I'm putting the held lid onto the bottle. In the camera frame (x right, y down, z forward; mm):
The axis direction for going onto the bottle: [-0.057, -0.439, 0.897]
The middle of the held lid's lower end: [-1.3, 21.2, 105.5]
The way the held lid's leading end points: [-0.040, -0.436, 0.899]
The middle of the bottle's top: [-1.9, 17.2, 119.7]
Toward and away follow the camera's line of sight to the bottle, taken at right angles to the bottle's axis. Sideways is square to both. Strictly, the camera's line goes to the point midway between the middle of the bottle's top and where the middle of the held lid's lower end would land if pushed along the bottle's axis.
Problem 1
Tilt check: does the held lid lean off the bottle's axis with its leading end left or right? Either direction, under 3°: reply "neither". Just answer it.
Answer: neither
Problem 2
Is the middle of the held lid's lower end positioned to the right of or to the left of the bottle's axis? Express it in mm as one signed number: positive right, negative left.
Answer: 0
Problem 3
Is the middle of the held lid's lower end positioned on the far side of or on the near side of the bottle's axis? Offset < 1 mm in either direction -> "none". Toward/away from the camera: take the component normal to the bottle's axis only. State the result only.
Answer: Near side
